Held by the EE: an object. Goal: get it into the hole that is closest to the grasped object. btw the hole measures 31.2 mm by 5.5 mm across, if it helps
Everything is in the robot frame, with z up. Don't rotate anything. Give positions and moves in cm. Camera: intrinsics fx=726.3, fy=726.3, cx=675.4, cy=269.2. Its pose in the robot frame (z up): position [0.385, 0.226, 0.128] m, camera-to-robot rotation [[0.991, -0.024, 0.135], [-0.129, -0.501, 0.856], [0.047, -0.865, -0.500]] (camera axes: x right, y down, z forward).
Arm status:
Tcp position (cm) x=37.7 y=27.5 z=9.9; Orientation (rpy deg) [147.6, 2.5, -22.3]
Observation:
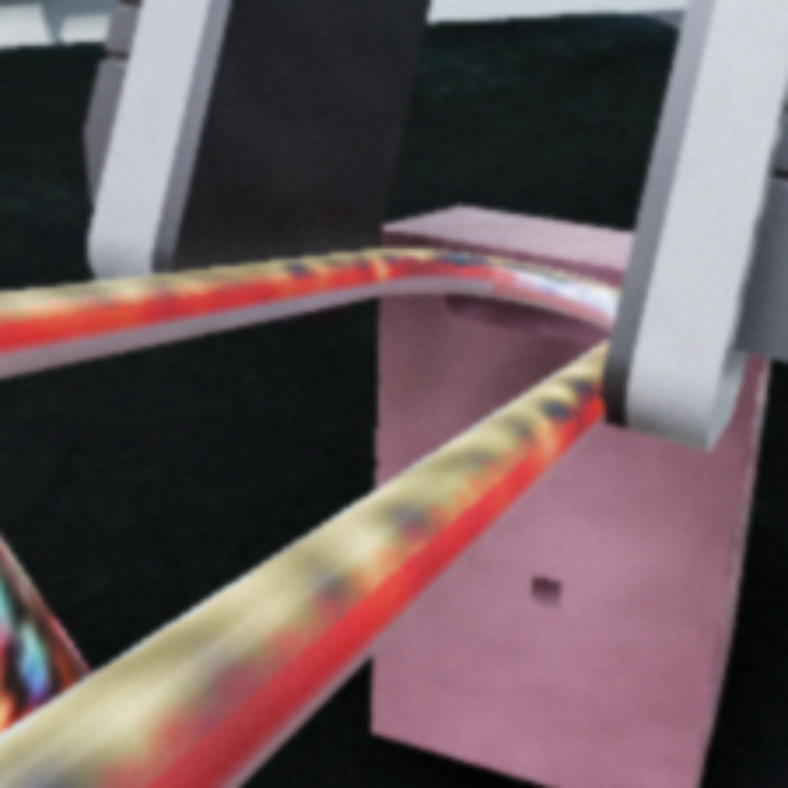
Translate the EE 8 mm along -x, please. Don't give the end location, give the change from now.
x=-0.8 y=0.0 z=0.0
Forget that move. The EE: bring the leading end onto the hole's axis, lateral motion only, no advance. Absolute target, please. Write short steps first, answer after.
Now at x=37.7 y=27.5 z=9.9
Move by x=-0.1 y=-0.1 z=-0.5
x: 37.7 - 0.1 = 37.6
y: 27.5 - 0.1 = 27.4
z: 9.9 - 0.5 = 9.4
Final answer: x=37.6 y=27.4 z=9.4
